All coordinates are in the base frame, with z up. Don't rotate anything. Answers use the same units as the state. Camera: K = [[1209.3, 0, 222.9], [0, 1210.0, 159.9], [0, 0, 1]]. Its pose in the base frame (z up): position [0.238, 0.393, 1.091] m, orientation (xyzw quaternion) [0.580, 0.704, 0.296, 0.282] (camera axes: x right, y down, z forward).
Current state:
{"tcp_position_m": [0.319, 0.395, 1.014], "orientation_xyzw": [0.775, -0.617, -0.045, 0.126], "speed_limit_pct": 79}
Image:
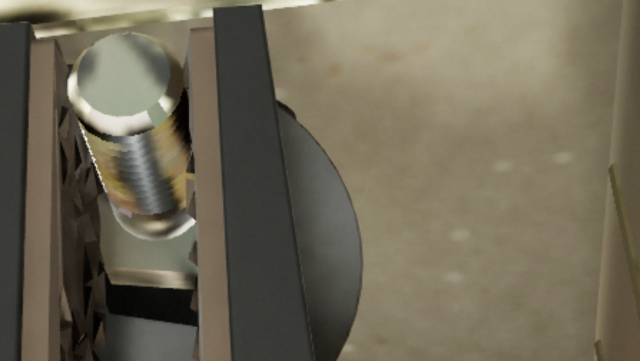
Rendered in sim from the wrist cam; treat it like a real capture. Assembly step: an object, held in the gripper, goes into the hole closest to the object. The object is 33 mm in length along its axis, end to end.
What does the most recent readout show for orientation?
[0.775, -0.617, -0.045, 0.126]

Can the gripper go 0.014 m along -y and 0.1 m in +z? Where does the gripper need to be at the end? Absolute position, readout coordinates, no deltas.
[0.319, 0.381, 1.114]
